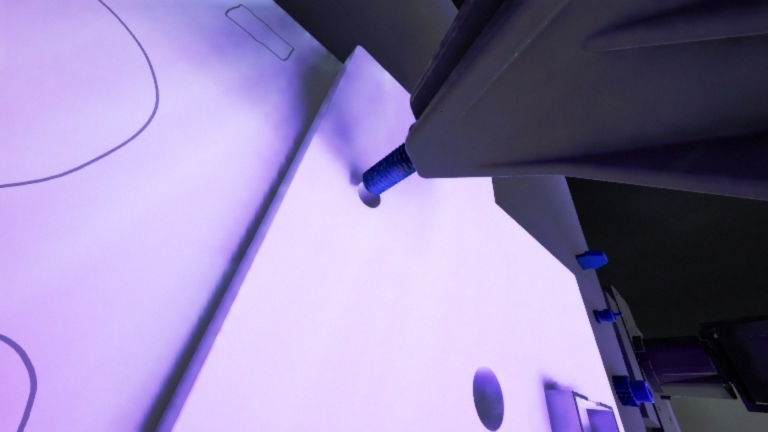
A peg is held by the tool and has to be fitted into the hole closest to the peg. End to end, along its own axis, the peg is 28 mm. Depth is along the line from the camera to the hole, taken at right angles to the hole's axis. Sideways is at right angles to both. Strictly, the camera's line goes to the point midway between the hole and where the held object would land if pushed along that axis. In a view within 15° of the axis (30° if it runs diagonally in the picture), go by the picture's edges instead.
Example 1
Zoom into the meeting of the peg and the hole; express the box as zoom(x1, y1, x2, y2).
zoom(310, 130, 420, 240)
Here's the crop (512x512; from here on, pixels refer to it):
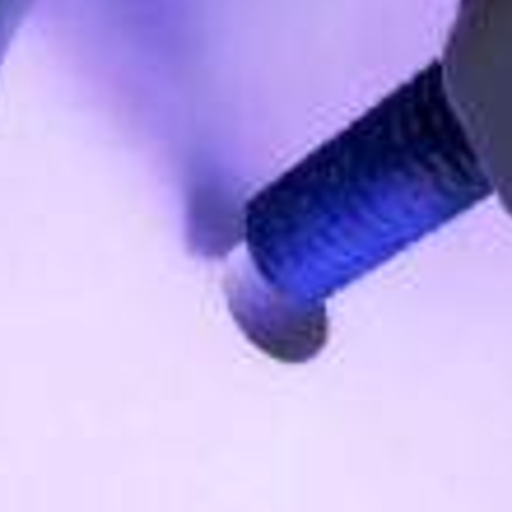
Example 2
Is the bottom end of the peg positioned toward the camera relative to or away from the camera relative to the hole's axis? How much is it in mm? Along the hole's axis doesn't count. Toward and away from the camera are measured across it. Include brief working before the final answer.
Leading end at [287, 249], hole at [277, 300]
Gap along the axis ≈ 5.2 mm
Pushed straight in, it lands at [238, 286]
Its miss has a component of 23.3 px toward the camera
Scale that way ≈ 9.95 px/mm
Offset = 23.3 / 9.95 = 2.3 mm
Answer: 2.3 mm toward
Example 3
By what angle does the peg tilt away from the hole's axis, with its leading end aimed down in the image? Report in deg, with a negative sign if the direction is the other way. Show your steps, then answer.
Leading end at [287, 249]
10 mm back along its center line: [400, 172]
If it were straight, that would be at [395, 169]
The difference has a component of 4.7 px down in the image
At about 17.45 px/mm, that's 4.7 / 17.45 = 0.3 mm
Its rear end leans asin(0.3 / 10) = 2° that way, so its leading end points up in the image
Answer: -2
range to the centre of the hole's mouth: 8.3 cm
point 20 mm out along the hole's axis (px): [495, 147]
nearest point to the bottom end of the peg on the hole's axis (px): [327, 265]
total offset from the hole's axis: 3.3 mm
